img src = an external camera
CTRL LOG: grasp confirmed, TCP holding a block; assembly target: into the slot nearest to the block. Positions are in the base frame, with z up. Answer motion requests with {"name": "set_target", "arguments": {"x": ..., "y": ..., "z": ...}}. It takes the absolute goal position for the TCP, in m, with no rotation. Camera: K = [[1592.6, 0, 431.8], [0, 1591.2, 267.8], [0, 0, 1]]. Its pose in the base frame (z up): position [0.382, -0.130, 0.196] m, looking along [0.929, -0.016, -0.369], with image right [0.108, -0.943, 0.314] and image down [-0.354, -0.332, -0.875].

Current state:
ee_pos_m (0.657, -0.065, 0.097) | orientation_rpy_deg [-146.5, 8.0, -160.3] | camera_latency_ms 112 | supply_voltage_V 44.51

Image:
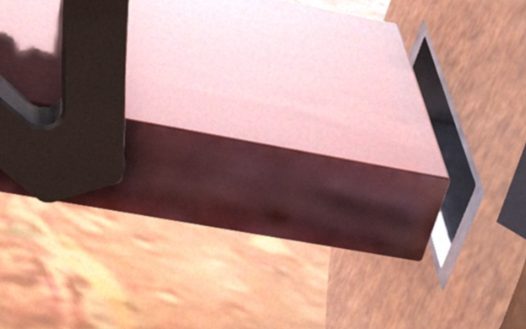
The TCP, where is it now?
(0.657, -0.065, 0.097)
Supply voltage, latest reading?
44.51 V
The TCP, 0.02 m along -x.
{"name": "set_target", "arguments": {"x": 0.637, "y": -0.065, "z": 0.097}}
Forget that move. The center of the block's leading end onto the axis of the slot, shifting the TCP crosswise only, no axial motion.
{"name": "set_target", "arguments": {"x": 0.664, "y": -0.063, "z": 0.094}}
